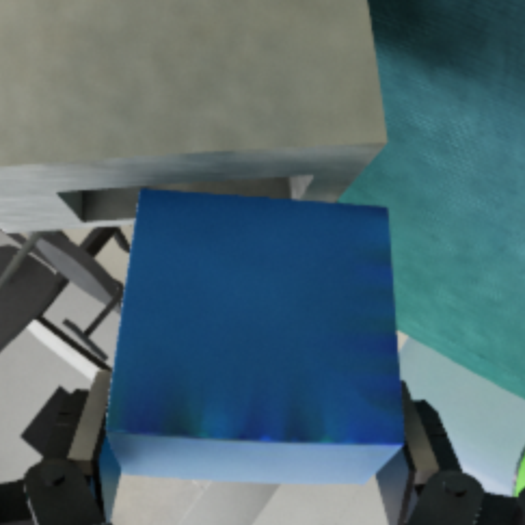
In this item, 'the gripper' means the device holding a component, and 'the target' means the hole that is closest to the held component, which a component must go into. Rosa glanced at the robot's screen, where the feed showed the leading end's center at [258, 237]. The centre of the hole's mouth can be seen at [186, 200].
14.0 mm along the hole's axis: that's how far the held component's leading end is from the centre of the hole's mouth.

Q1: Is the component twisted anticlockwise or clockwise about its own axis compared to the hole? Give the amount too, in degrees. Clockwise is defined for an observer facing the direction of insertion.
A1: Clockwise, 2°

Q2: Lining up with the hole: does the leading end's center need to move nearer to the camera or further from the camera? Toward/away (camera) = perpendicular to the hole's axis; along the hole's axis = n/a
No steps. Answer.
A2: Further

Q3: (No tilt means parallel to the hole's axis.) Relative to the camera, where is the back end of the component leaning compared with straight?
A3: Toward the camera

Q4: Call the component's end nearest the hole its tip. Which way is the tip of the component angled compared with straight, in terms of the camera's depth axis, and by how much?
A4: Away from the camera, 24°

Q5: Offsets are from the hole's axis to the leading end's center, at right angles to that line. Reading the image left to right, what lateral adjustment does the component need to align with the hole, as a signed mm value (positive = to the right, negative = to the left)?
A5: -19.4 mm

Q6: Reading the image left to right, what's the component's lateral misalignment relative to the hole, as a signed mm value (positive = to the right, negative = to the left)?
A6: +19.4 mm

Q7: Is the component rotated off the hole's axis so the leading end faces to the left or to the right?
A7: Right

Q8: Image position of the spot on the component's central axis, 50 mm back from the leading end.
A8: [254, 413]

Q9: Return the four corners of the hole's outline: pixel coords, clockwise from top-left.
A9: [55, 192], [315, 174], [294, 208], [82, 222]

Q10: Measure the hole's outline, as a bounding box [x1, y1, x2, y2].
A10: [55, 174, 315, 222]

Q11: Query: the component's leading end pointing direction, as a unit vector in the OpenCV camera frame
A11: [0.01, -0.83, 0.56]

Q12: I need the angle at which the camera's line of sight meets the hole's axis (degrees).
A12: 78°

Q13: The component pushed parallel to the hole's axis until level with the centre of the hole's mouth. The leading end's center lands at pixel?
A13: [254, 188]
